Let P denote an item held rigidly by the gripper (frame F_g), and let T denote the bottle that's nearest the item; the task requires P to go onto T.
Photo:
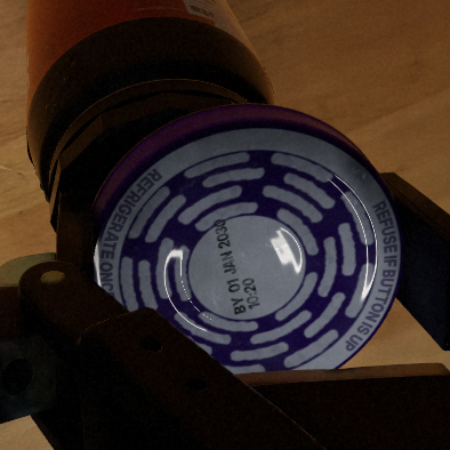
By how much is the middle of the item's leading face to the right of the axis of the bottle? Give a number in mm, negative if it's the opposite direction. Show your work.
Leading end at (236, 248), bottle at (173, 211)
Gap along the axis ≈ 18.6 mm
Pushed straight on, it lands at (216, 192)
Its miss has a component of 46.7 px to the right
Scale that way ≈ 4.16 px/mm
Offset = 46.7 / 4.16 = 11.2 mm
Answer: 11.2
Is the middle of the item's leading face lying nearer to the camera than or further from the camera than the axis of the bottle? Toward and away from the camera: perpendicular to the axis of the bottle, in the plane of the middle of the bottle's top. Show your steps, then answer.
Leading end at (236, 248), bottle at (173, 211)
Gap along the axis ≈ 18.6 mm
Pushed straight on, it lands at (216, 192)
Its miss has a component of 5.7 px nearer to the camera
Scale that way ≈ 3.12 px/mm
Offset = 5.7 / 3.12 = 1.8 mm
Answer: nearer
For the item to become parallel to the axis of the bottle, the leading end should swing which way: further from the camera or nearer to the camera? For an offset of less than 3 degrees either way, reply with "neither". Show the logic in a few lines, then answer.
If it were straight, the item would be seen about 47° from end-on
It's seen about 33° from end-on
Its back end leans 47 - 33 = 14° nearer to the camera, so its leading end points further from the camera
Answer: nearer
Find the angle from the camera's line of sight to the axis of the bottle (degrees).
43 degrees
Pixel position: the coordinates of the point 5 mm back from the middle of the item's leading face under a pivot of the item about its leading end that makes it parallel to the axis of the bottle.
(242, 265)
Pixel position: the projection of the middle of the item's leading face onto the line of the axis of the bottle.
(188, 267)
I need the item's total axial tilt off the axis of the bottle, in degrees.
15 degrees
